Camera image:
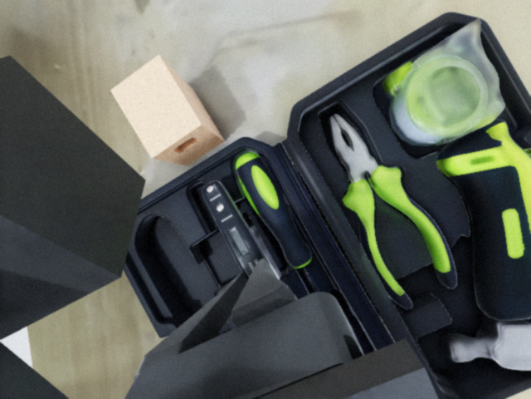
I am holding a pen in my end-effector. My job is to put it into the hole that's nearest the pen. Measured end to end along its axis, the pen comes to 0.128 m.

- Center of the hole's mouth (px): (186, 145)
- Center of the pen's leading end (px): (209, 183)
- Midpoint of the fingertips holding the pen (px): (256, 273)
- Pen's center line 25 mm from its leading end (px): (226, 214)
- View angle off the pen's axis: 71°
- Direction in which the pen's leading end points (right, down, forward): [-0.50, -0.85, 0.16]
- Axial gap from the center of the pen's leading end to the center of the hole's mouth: 32.9 mm
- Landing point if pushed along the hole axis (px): (185, 143)
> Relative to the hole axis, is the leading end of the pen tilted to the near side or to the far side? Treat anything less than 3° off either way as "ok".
Far side
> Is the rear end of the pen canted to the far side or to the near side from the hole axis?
Near side
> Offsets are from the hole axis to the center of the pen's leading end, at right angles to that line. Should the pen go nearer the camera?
No
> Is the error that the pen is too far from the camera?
No
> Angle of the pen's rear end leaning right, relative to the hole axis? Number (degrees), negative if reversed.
-2
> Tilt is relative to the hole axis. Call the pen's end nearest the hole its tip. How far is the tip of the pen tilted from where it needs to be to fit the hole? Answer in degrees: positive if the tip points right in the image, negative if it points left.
+2°
